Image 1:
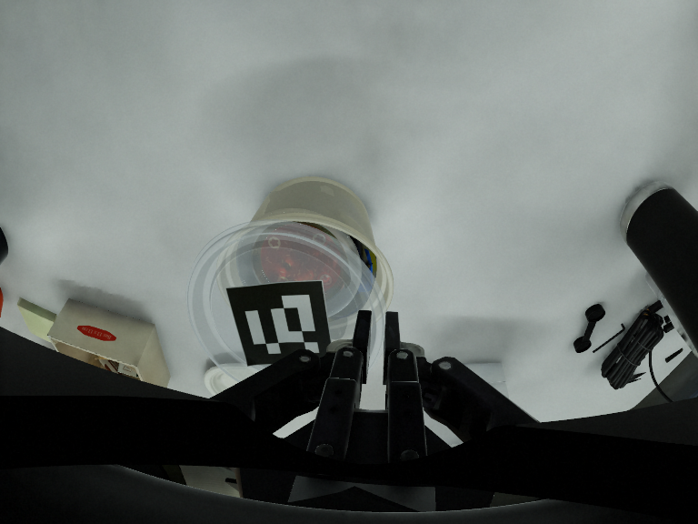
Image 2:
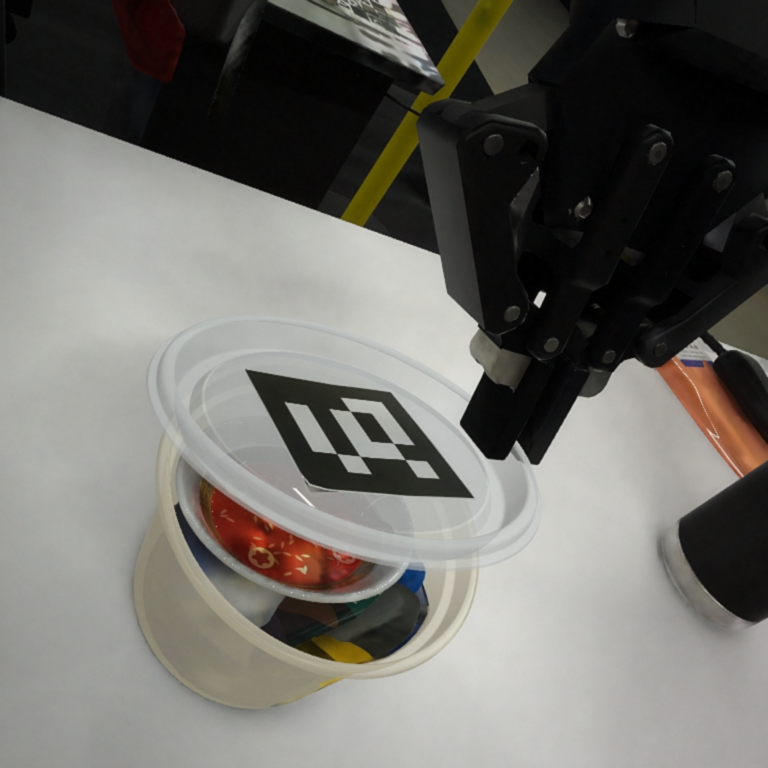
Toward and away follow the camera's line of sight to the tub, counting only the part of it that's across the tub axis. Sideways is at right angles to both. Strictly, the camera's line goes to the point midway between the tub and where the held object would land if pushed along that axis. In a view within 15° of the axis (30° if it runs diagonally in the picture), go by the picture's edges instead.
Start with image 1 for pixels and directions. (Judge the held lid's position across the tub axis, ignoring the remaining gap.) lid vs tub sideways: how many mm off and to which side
9 mm, left
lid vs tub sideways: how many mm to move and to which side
9 mm, right
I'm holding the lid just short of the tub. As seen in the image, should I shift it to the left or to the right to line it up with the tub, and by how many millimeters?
To the right, 9 mm
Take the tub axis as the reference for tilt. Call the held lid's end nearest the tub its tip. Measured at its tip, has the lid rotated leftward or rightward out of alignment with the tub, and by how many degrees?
Rightward, 7.7°
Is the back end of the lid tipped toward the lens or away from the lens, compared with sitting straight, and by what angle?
Toward the lens, 17.7°
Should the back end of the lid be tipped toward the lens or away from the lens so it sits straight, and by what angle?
Away from the lens, 17.7°
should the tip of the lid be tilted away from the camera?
no
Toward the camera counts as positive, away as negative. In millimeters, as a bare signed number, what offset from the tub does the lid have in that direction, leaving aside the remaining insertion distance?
2
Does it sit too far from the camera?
No.
